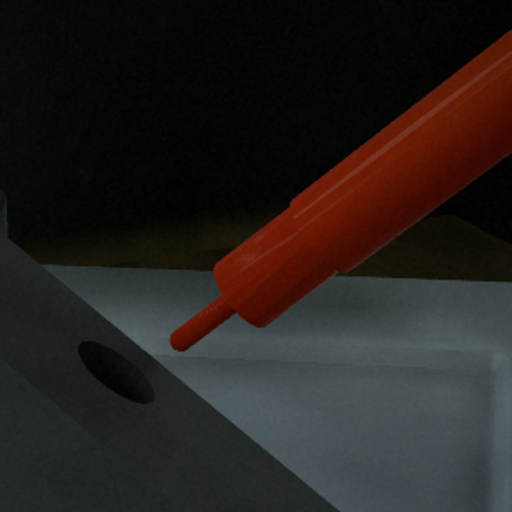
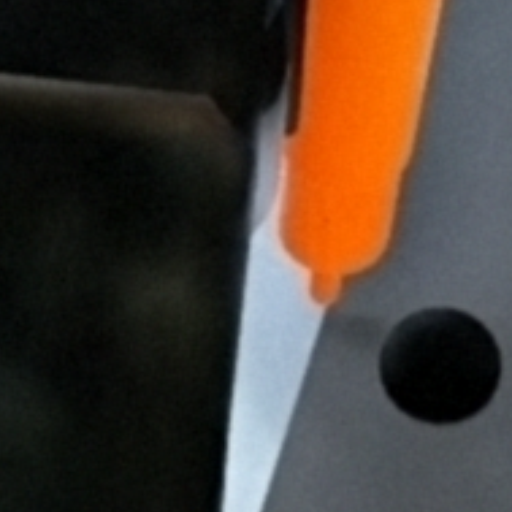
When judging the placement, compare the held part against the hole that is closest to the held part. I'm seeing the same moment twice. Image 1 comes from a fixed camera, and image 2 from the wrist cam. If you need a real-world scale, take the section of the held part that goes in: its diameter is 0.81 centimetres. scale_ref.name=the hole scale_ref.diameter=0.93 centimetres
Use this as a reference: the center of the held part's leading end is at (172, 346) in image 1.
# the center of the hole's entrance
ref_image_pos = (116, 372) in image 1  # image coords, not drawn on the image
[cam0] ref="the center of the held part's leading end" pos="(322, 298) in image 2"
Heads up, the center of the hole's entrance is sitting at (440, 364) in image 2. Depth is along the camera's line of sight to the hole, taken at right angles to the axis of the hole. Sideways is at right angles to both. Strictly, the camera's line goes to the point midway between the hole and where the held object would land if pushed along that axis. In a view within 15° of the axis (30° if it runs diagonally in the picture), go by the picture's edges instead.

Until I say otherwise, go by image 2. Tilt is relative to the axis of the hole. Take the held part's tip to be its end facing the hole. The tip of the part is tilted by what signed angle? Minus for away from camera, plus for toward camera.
+12°

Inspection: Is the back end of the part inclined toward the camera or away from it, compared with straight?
The back end is inclined 12° away from the camera.

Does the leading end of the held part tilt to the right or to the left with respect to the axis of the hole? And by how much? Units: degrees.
left, 7°

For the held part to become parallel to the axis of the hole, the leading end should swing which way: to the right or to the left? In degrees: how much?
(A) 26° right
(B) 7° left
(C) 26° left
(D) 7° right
D

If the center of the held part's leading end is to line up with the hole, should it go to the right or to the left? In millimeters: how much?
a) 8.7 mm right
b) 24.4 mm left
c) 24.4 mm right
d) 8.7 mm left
a

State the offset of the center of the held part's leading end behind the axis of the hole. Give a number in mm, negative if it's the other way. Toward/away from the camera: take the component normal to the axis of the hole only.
5.0

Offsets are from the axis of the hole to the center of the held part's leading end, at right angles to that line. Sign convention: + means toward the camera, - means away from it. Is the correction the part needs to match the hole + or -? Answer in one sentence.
The correction is +.

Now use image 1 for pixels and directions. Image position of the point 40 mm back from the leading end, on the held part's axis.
(478, 115)

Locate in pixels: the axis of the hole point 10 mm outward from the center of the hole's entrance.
(173, 297)

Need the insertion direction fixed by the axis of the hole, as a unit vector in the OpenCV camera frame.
[-0.52, 0.75, 0.40]

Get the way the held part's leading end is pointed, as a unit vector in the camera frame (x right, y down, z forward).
[-0.67, 0.57, 0.49]

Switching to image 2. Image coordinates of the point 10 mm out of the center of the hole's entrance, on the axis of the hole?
(441, 321)

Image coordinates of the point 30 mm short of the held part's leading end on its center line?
(359, 47)

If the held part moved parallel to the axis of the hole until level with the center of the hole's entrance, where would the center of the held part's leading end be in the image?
(324, 308)

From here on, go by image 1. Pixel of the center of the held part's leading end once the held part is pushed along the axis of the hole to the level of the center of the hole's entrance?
(160, 362)

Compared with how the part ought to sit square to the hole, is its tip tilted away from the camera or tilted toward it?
Away from the camera

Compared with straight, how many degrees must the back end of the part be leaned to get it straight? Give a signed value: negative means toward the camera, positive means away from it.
+5°

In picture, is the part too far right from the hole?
Yes

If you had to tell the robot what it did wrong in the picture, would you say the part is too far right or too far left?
I'd say it's too far right.
